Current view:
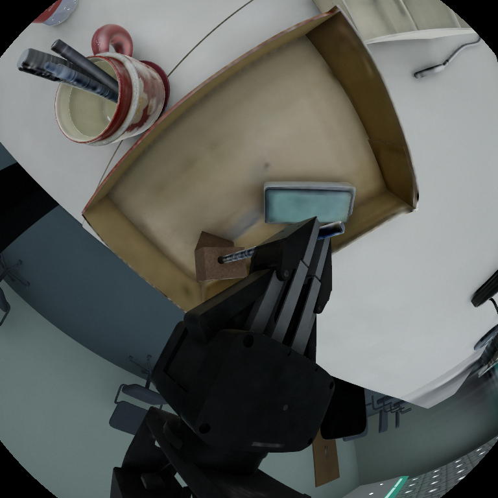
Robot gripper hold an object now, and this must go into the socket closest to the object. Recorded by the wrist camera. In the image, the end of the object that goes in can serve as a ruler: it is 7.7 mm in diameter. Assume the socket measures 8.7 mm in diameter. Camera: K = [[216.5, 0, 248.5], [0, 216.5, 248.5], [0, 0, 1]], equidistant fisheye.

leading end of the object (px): (225, 259)
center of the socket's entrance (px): (221, 260)
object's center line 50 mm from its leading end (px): (255, 251)
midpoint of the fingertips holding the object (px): (307, 233)
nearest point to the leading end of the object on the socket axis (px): (223, 259)
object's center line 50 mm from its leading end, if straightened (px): (252, 251)
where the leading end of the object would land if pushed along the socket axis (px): (222, 260)
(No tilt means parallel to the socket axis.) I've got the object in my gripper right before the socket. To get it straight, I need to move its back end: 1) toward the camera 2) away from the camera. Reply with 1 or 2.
1
